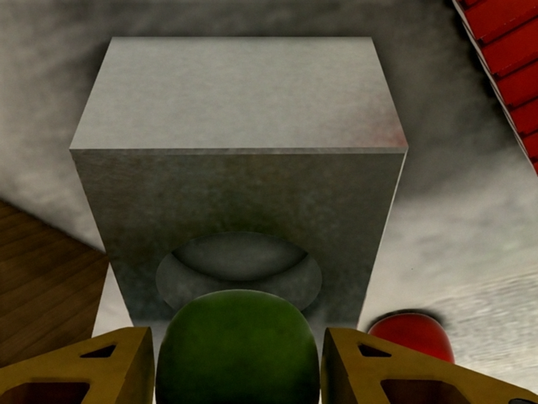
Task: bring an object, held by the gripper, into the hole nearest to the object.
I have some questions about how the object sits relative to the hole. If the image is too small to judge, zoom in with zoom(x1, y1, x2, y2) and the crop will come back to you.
zoom(80, 104, 380, 404)
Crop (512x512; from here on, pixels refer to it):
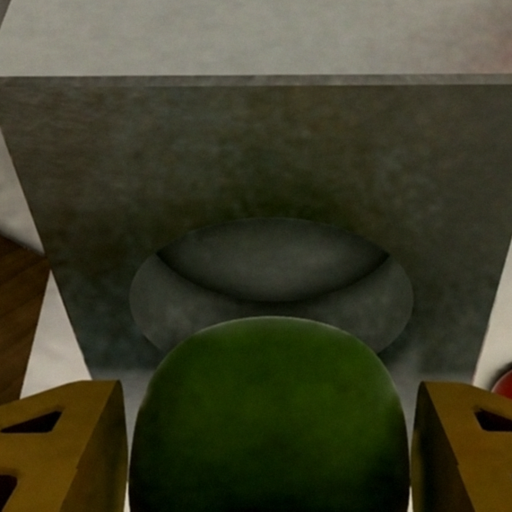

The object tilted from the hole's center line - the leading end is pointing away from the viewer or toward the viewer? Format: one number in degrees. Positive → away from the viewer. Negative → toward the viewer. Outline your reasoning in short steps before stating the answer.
Leading end at x=272, y=372
10 mm back along its center line: x=271, y=458
If it were straight, that would be at x=271, y=458
The difference has a component of 0.9 px away from the viewer
At about 4.26 px/mm, that's 0.9 / 4.26 = 0.2 mm
Its tail end leans asin(0.2 / 10) = 1° that way, so its leading end points toward the viewer
Final answer: -1

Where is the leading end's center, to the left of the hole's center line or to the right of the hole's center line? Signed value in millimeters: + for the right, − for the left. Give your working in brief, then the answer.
Leading end at x=272, y=372, hole at x=272, y=308
Gap along the axis ≈ 4.8 mm
Pushed straight in, it lands at x=273, y=335
Its miss has a component of 1.5 px to the right
Scale that way ≈ 8.81 px/mm
Offset = 1.5 / 8.81 = 0.2 mm
Final answer: +0.2

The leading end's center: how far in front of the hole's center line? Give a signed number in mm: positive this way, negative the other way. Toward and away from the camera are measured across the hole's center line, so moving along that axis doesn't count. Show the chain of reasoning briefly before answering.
Leading end at x=272, y=372, hole at x=272, y=308
Gap along the axis ≈ 4.8 mm
Pushed straight in, it lands at x=273, y=335
Its miss has a component of 26.6 px away from the viewer
Scale that way ≈ 4.92 px/mm
Offset = 26.6 / 4.92 = 5.4 mm
Final answer: -5.4
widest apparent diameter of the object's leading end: 228 px
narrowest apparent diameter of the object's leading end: 113 px
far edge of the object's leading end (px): x=272, y=423
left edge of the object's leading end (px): x=158, y=371
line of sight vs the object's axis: 61 degrees
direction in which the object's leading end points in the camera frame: [-0.02, -0.74, 0.67]
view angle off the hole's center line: 56 degrees
